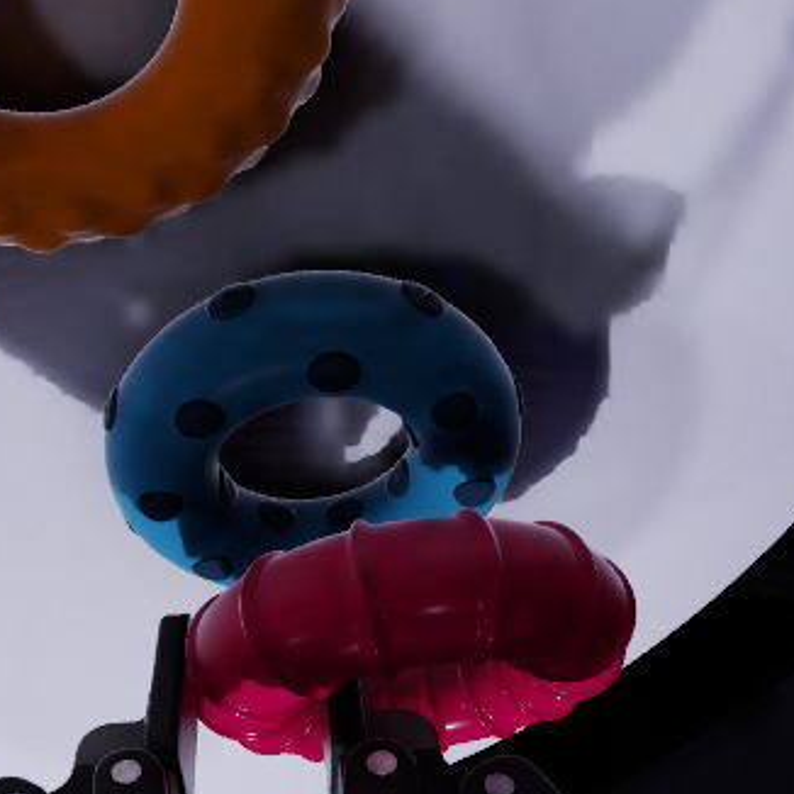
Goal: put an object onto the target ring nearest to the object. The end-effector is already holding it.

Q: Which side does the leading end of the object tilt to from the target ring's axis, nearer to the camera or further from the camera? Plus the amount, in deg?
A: Nearer, 8 deg

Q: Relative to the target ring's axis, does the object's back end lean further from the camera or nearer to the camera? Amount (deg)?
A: Further, 8 deg

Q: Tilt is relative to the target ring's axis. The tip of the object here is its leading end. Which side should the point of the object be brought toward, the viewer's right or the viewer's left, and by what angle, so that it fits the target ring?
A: The viewer's left, 2°

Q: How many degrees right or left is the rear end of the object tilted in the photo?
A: 2° left.

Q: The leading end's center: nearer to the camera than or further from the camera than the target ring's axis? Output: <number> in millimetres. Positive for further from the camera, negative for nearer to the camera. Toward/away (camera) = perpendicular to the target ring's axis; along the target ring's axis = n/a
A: 13.6
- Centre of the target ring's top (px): (323, 501)
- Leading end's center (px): (402, 599)
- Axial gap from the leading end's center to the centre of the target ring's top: 19.6 mm
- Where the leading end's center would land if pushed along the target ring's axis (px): (387, 528)
